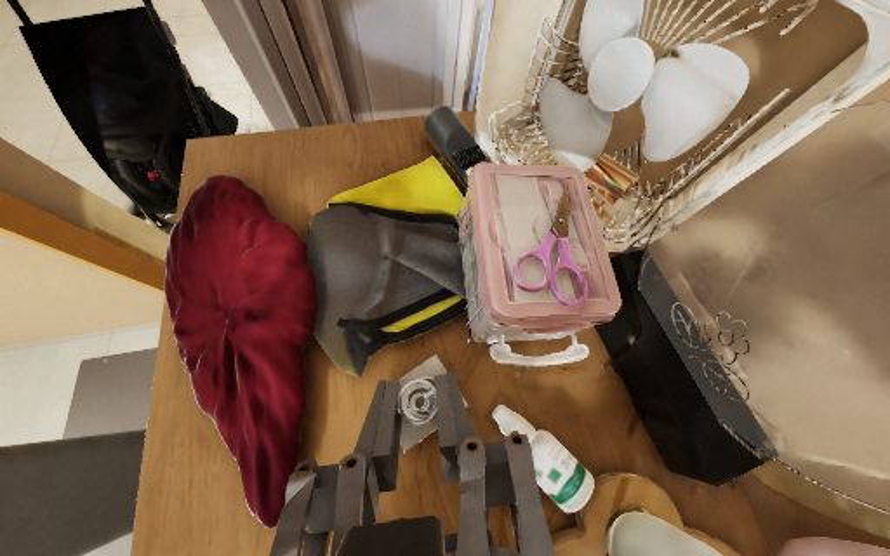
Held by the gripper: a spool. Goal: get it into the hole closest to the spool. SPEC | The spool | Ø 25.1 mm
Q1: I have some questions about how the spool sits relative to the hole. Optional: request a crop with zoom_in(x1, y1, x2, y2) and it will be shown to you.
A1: zoom_in(330, 320, 510, 500)
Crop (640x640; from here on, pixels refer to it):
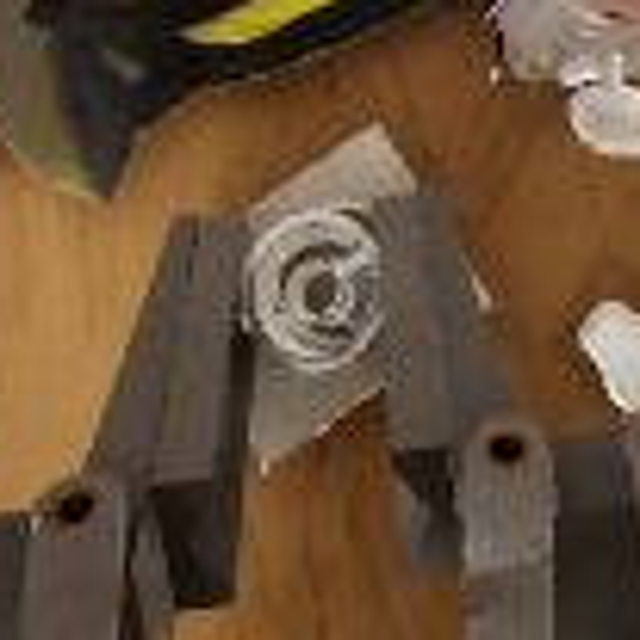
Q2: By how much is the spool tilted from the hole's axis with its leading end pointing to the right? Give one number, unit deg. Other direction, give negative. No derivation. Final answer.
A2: 1
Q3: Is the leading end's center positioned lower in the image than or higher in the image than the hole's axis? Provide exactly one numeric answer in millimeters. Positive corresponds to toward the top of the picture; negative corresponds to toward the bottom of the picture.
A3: -4
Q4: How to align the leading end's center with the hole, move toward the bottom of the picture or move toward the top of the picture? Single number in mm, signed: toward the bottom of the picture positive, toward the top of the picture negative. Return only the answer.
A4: -4
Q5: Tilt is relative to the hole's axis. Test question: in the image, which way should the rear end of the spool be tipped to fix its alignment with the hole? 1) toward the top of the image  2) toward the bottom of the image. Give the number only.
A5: 2
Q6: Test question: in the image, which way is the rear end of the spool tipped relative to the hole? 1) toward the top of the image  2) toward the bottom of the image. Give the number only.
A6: 1
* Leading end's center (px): (324, 295)
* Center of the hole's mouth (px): (338, 271)
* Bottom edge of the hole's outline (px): (337, 345)
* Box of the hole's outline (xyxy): [271, 202, 405, 344]
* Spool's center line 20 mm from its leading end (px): (318, 291)
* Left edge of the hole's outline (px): (270, 271)
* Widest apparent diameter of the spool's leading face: 142 px
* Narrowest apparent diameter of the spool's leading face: 131 px
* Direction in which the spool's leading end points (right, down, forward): [-0.02, 0.42, 0.91]
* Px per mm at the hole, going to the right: 5.1
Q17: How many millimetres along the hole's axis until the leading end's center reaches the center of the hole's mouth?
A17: Can't tell exactly when looking along the axis: probably 0 to 17 mm. A side view would settle it.
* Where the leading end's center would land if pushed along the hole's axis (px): (324, 295)
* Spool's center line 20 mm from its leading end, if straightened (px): (320, 297)
